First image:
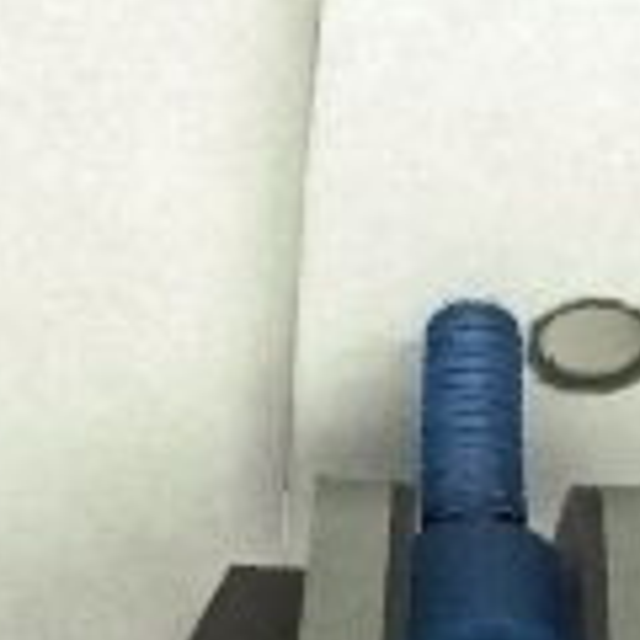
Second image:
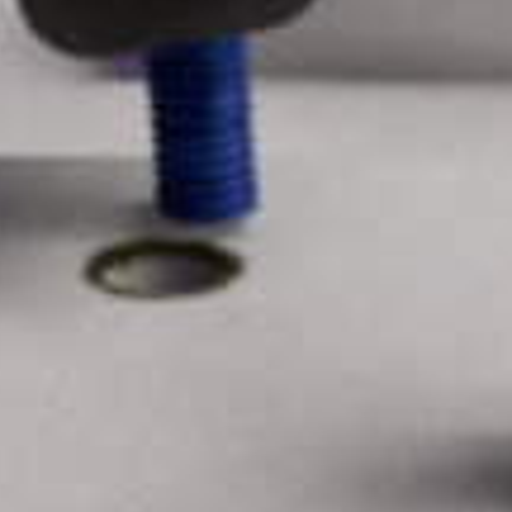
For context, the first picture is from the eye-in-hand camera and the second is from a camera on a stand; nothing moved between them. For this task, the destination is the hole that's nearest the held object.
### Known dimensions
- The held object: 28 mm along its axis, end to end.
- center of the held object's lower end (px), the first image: (473, 330)
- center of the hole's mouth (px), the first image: (592, 347)
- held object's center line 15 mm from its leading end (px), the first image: (476, 499)
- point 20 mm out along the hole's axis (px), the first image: (608, 565)
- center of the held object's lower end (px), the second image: (207, 208)
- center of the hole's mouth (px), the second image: (163, 267)
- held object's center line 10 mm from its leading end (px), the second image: (197, 88)
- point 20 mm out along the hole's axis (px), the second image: (155, 10)
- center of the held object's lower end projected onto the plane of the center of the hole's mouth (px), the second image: (207, 217)
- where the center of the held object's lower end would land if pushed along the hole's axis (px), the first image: (473, 323)

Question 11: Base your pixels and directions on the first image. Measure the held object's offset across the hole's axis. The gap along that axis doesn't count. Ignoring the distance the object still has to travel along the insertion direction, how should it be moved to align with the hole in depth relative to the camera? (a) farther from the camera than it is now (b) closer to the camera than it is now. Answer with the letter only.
a

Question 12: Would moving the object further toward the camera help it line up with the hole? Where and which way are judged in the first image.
No

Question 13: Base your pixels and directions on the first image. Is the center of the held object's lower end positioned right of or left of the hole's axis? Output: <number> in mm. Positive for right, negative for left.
-9.6

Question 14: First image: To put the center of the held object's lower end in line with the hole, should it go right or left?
right

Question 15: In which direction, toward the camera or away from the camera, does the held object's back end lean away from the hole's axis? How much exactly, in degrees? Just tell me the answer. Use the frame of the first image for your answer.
away, 4°

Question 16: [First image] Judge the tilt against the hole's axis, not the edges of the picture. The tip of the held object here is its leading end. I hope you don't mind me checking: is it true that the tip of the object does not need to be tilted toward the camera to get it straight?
Yes
